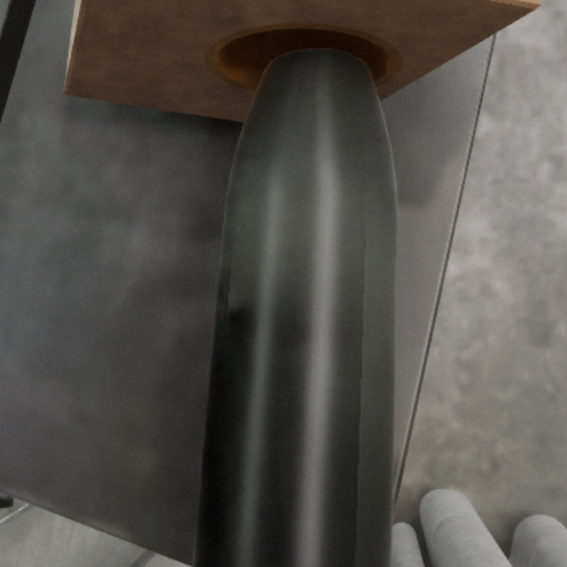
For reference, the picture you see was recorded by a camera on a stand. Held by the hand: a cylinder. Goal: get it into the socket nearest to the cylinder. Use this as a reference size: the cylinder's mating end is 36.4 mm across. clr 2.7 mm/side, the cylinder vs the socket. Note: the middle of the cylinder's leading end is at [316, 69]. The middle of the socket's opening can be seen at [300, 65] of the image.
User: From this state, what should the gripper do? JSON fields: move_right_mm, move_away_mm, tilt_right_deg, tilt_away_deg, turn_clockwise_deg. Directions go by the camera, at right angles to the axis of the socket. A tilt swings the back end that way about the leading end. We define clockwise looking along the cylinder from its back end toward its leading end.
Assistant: {"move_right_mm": -3.9, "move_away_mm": 0.6, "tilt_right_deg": 0, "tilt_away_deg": 4, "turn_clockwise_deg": 0}
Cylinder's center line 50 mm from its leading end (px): [306, 272]
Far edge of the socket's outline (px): [299, 94]
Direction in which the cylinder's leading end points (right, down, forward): [0.11, -0.96, 0.25]
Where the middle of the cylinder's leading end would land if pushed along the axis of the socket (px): [317, 64]
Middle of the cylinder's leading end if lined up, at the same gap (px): [300, 69]
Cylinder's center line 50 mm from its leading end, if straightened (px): [304, 274]
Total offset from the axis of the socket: 4 mm
